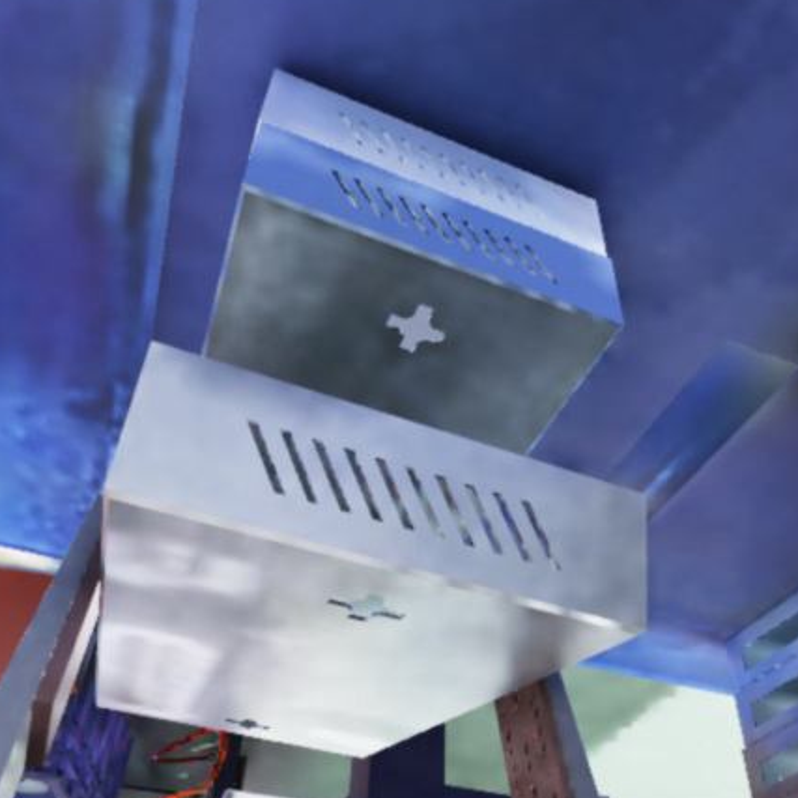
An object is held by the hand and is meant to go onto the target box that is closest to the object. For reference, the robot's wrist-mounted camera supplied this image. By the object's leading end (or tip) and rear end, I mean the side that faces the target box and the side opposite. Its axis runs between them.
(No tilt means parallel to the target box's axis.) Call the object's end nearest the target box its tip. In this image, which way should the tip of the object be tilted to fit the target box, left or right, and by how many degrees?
Left, 3 degrees
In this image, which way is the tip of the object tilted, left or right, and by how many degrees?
Right, 3 degrees
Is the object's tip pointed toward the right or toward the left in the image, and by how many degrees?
Toward the right, 3°
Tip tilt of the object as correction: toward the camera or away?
As correction, the tip should be tilted 13° away from the camera.
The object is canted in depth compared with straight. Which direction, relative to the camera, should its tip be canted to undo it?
Away from the camera
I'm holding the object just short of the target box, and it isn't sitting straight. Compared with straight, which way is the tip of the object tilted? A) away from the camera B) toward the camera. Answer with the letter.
B
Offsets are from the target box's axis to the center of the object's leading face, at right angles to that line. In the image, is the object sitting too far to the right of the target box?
No
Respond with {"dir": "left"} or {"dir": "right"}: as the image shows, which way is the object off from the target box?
{"dir": "left"}
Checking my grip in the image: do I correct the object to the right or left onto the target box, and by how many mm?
Right, 4 mm
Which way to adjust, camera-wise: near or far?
Far.
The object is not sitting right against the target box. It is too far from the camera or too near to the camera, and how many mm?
Too near to the camera, by 6 mm.
